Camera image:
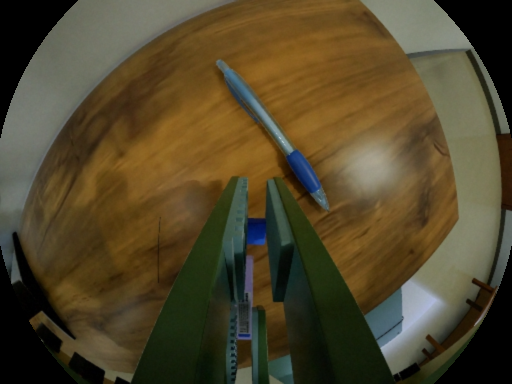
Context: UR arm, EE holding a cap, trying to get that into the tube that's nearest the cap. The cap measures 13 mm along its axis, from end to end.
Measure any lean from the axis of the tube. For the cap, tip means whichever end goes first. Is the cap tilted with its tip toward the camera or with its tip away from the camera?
It's tilted 15° with its tip away from the camera.
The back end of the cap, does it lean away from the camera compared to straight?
No
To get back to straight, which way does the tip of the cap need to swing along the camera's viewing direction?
Toward the camera
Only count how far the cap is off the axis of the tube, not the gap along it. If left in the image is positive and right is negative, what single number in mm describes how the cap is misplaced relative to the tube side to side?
-6 mm
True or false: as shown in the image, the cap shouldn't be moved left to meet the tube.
False
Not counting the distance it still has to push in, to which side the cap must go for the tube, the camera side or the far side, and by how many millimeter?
To the far side, 4 mm.
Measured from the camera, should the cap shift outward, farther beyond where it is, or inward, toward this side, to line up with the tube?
Outward
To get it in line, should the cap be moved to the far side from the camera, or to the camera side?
To the far side from the camera, 4 mm.
